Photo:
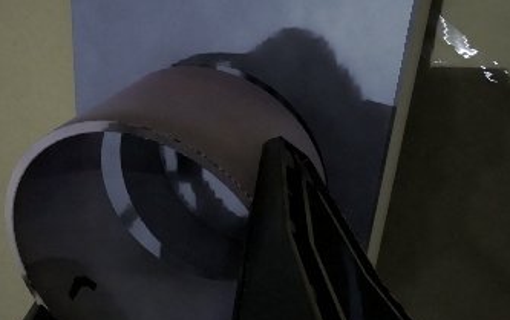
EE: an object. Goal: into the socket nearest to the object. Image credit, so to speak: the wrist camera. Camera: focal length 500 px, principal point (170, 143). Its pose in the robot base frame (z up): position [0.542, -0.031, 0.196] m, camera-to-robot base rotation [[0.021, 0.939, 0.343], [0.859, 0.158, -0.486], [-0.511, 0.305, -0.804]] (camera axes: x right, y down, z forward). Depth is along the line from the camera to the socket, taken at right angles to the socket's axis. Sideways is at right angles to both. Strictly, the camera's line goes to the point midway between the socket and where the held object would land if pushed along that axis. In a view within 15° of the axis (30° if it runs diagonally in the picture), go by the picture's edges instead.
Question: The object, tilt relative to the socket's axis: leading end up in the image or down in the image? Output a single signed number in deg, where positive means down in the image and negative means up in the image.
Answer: -7

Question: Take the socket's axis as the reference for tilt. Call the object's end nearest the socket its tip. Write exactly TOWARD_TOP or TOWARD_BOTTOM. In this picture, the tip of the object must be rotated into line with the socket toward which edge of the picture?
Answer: TOWARD_BOTTOM

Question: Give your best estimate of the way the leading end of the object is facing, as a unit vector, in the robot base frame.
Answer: [-0.07, -0.11, -0.99]

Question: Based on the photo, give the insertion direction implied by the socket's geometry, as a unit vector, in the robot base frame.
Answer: [0.00, 0.00, -1.00]

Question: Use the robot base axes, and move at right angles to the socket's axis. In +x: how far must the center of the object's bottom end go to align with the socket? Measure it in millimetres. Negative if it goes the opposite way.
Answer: 3.4

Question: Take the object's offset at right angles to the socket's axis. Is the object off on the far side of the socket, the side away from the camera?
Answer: No
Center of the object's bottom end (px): (200, 185)
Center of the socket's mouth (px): (212, 177)
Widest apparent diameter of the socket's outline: 230 px
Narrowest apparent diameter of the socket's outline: 189 px
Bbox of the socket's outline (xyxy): [120, 64, 327, 279]
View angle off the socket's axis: 35 deg
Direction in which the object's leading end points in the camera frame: [0.41, -0.39, 0.83]
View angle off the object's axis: 36 deg
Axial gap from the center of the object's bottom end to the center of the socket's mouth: 14.4 mm
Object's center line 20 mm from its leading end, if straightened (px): (169, 209)
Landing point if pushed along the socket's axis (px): (218, 170)
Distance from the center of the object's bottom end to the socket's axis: 4.2 mm
